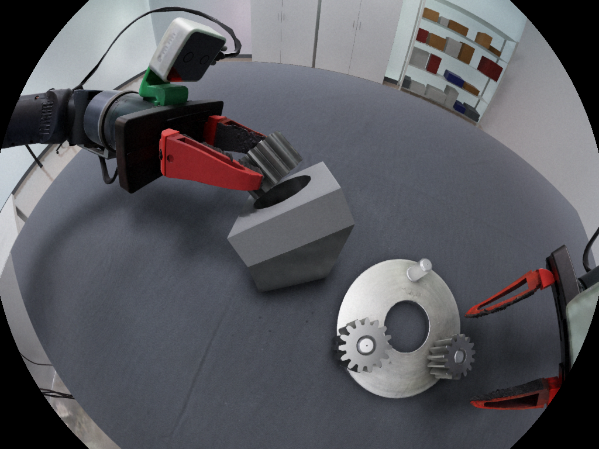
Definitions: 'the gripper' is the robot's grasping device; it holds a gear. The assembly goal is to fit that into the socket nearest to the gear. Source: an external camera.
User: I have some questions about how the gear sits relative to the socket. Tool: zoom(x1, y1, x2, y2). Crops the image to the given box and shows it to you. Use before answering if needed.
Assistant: zoom(220, 110, 350, 240)
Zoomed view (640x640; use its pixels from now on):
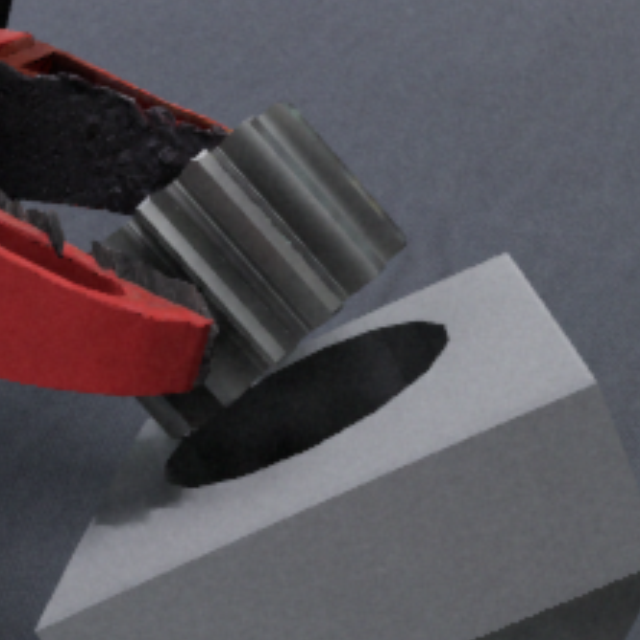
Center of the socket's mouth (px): (302, 397)
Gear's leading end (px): (289, 337)
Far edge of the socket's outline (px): (286, 365)
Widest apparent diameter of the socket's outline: 318 px
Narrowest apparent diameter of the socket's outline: 84 px
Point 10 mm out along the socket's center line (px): (270, 337)
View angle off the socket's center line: 75°
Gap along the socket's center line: 9.0 mm
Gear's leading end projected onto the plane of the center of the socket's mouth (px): (318, 392)
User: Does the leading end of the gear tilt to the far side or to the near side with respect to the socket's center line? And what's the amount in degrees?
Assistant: Near side, 8°
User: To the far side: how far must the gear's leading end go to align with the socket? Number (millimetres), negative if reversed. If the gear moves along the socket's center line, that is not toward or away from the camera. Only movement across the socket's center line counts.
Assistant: 1.5
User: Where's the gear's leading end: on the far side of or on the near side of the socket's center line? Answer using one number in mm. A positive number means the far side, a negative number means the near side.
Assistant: -1.5
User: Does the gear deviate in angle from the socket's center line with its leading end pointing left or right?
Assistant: Right
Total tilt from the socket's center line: 15°
